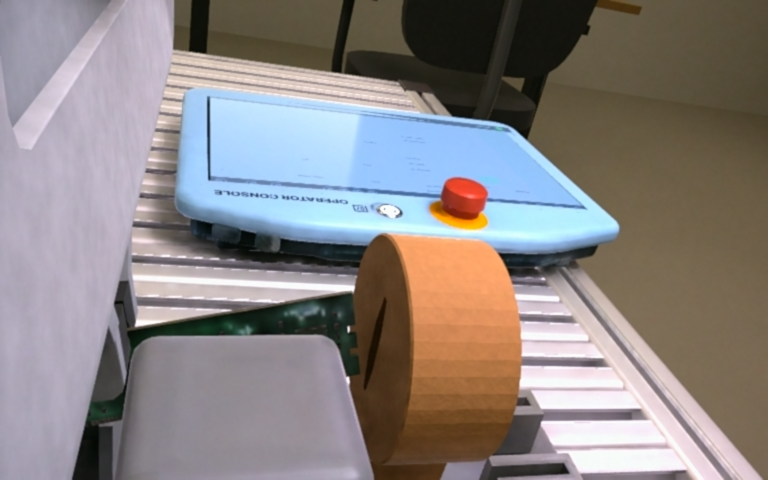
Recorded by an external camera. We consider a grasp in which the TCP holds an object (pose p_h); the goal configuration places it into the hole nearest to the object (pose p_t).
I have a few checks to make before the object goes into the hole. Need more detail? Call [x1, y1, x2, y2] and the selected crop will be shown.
[70, 80, 470, 480]
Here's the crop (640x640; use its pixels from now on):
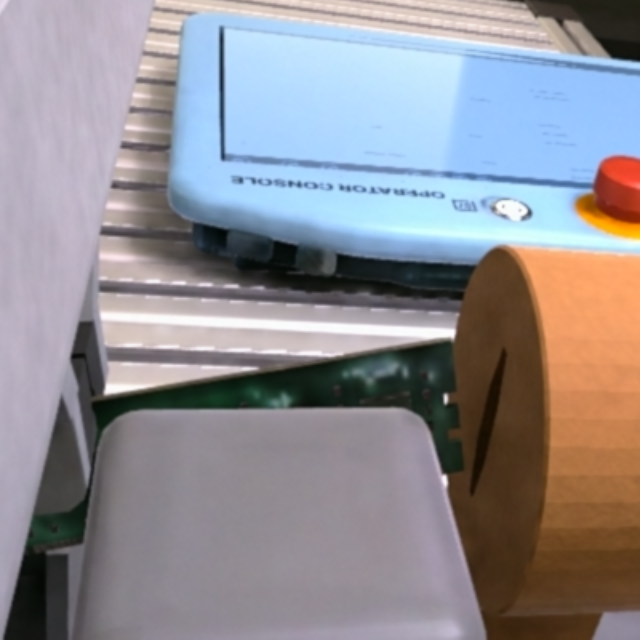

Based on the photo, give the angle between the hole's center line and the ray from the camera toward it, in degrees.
74°

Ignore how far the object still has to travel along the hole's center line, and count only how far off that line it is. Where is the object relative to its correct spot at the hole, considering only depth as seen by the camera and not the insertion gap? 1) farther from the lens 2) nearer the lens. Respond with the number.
2

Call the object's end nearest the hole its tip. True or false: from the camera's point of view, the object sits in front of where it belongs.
True

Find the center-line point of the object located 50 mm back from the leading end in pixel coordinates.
(159, 461)

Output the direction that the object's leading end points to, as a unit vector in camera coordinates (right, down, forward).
[0.97, -0.16, 0.16]

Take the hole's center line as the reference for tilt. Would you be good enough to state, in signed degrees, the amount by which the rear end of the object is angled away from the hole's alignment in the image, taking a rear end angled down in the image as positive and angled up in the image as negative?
+12°

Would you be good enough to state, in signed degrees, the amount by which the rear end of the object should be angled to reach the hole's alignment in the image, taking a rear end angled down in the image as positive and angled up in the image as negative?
-12°

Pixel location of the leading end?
(458, 406)

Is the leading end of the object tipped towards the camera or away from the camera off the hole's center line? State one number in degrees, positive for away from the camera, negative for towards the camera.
-9

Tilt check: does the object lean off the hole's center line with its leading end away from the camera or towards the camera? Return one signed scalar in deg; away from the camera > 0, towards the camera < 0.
-9

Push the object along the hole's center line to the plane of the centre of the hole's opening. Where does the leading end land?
(492, 406)

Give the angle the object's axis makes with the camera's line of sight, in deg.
85°

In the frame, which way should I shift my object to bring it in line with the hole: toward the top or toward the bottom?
bottom

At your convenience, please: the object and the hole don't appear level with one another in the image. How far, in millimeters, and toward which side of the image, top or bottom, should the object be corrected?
Toward the bottom, 3 mm

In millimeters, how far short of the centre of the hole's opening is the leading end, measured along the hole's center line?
6 mm

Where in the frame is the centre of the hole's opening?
(487, 424)
